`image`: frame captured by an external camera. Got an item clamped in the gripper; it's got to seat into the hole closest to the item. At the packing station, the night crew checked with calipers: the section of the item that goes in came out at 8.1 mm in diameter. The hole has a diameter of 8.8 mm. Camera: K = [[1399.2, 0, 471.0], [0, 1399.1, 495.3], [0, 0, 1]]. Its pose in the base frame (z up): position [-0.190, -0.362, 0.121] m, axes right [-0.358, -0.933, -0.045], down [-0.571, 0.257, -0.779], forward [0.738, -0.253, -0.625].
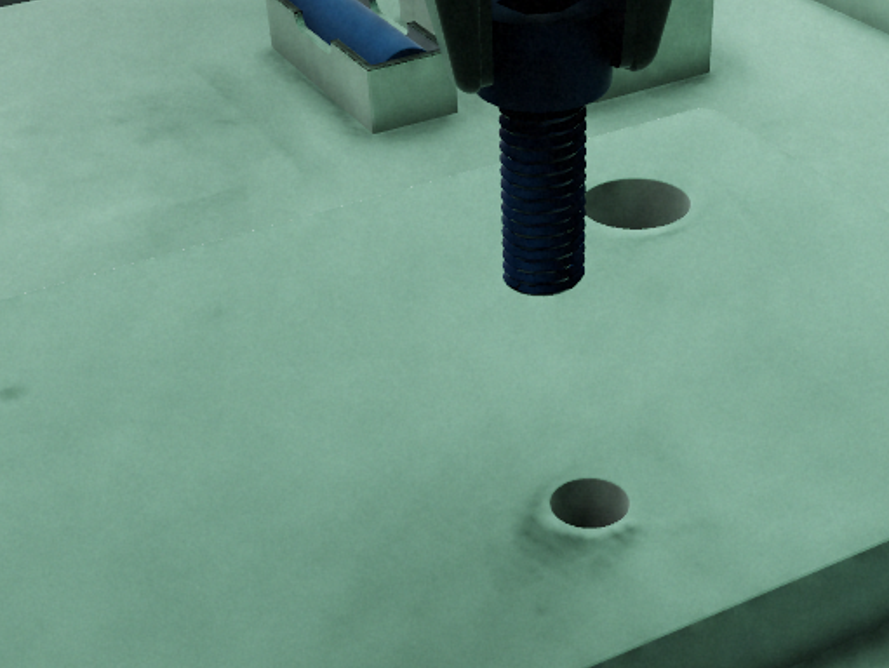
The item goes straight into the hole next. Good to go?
Not yet. Shift the item 4.8 mm right and 1.6 mm to the far side. Then push it straight in.
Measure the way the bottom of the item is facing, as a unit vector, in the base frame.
[0.01, 0.00, -1.00]
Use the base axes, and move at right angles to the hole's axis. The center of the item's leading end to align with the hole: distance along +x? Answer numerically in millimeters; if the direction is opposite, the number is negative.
-0.5
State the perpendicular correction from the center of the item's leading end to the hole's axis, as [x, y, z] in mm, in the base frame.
[-0.5, -5.1, 0.0]
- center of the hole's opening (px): (589, 502)
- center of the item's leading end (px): (543, 277)
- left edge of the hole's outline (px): (550, 502)
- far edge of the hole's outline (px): (589, 477)
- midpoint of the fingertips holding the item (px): (557, 74)
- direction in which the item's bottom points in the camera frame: [0.04, 0.77, 0.63]
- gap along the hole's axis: 30.2 mm
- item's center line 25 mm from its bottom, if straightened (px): (540, 30)
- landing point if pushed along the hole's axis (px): (547, 510)
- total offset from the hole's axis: 5.1 mm
